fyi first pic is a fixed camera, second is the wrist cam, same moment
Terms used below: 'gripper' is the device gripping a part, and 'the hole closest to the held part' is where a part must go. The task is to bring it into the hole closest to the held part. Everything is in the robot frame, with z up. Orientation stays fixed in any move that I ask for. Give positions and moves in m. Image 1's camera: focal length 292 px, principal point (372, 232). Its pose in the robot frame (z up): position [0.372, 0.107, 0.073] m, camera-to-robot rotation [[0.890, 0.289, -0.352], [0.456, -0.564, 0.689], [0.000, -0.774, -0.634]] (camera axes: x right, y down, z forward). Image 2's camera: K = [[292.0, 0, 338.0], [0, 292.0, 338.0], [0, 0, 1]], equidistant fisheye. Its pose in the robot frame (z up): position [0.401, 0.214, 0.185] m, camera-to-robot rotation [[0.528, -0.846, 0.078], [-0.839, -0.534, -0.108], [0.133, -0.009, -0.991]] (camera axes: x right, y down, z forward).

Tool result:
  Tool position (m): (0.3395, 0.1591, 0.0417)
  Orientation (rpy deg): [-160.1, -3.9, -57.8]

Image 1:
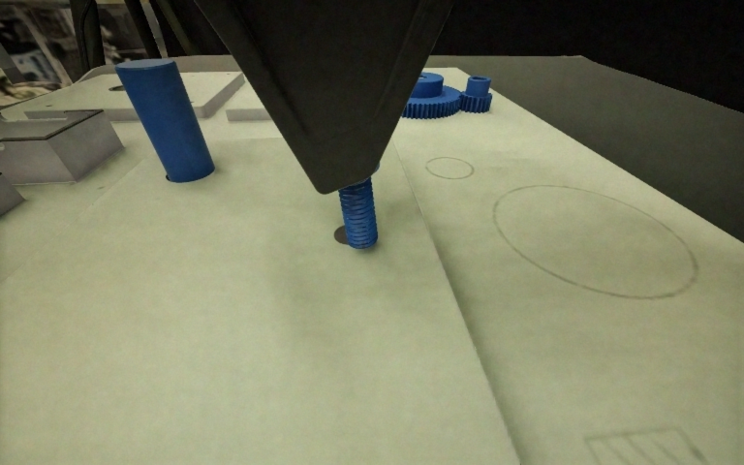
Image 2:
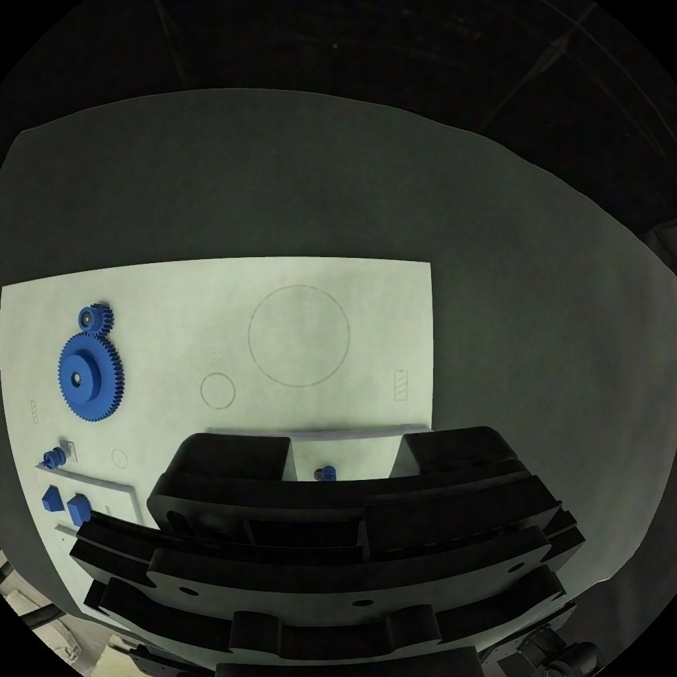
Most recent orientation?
[-160.1, -3.9, -57.8]

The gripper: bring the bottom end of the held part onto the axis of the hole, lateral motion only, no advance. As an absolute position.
(0.3342, 0.1613, 0.0417)
